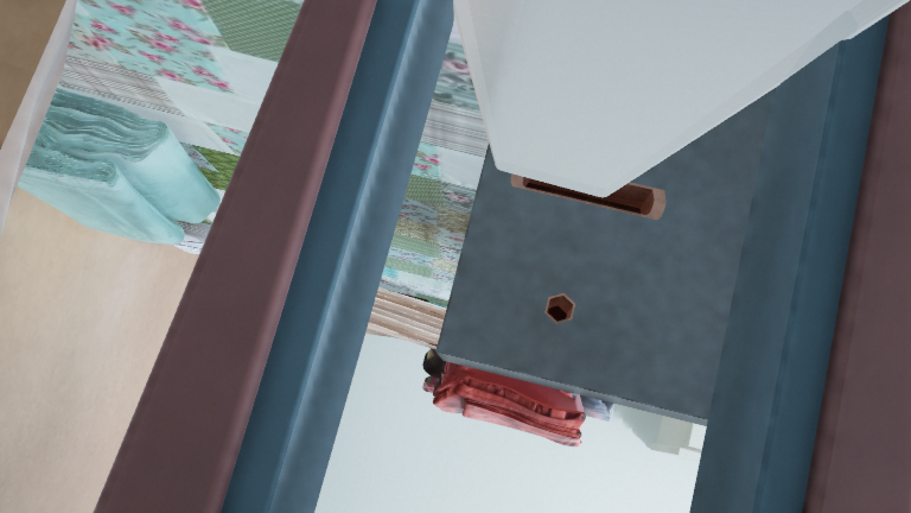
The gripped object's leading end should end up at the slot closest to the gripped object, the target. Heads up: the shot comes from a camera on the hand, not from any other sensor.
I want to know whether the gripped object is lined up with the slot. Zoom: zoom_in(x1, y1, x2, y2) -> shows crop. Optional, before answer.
zoom_in(350, 0, 710, 360)
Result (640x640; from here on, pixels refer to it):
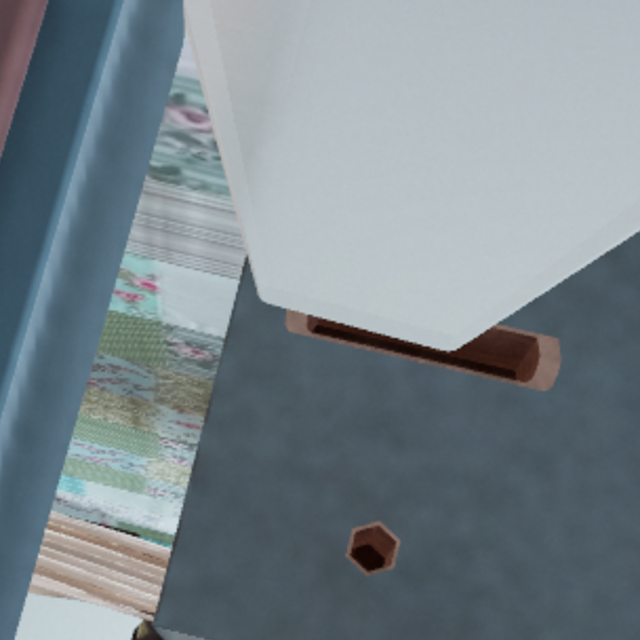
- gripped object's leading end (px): (357, 319)
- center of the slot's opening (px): (423, 334)
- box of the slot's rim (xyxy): [307, 290, 540, 379]
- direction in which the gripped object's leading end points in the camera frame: [0.06, 0.00, 1.00]
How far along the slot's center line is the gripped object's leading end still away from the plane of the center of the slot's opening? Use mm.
Unclear when looking along the axis: probably 0 to 10 mm. A look from the side would settle it.
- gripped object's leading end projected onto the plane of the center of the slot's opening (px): (356, 324)
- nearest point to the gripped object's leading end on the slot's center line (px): (425, 329)
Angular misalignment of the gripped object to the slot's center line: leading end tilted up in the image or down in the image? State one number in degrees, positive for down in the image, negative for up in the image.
-10
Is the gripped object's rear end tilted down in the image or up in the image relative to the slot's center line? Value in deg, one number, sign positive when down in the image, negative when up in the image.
10
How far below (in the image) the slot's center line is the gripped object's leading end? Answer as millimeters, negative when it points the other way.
-1.6
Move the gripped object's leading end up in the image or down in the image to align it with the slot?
down
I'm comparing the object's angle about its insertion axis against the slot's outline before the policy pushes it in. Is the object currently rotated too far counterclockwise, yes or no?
No.
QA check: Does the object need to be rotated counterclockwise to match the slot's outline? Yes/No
Yes
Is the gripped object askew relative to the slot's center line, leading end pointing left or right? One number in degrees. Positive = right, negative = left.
1
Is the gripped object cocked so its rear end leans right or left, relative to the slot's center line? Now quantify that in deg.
left, 1 deg
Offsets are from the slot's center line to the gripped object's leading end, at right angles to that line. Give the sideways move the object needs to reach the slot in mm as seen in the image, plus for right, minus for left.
+9.7 mm
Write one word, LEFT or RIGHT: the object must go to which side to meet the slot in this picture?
RIGHT
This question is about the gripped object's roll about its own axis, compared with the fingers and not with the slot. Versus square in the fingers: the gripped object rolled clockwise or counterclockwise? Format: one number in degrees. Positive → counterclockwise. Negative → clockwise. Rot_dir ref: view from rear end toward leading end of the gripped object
-1
